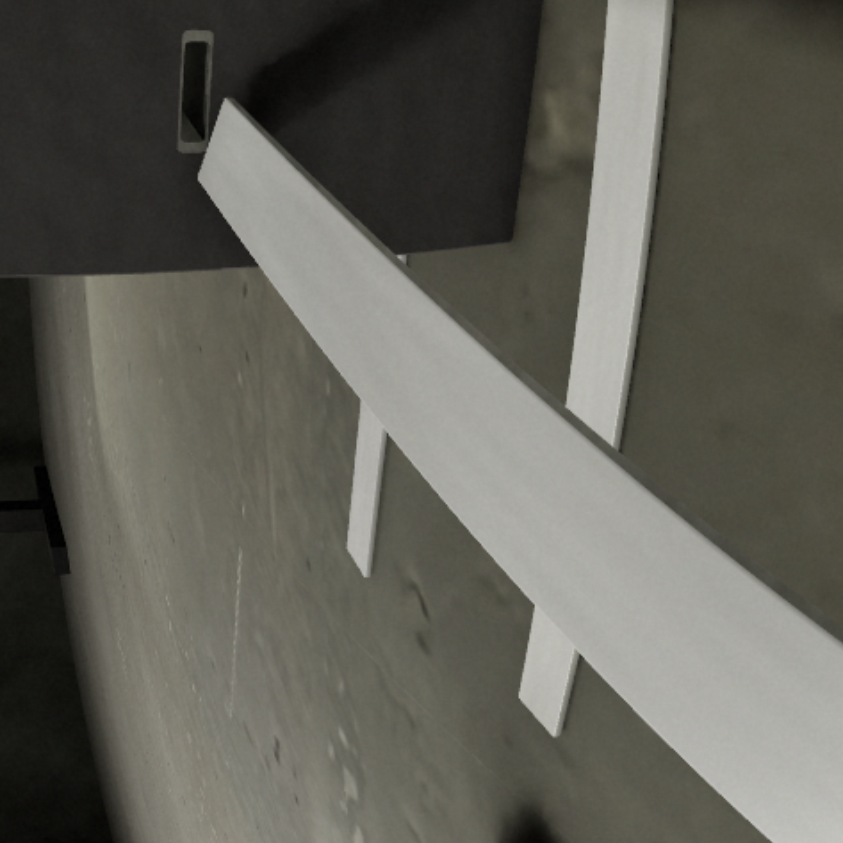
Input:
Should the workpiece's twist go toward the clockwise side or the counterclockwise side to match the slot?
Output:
counterclockwise
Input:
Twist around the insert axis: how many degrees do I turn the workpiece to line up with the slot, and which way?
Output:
16.2°, counterclockwise
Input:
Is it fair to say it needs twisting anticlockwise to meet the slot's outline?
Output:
Yes
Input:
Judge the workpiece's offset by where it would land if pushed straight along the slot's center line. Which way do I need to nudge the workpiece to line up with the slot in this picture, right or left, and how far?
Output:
Left, 2.5 mm
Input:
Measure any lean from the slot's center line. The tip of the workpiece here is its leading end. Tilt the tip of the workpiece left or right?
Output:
Right
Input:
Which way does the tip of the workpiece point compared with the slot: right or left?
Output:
Left
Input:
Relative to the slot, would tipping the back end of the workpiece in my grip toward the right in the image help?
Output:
No
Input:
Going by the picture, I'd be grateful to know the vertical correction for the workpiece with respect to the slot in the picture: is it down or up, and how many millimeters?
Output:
Up, 7.4 mm
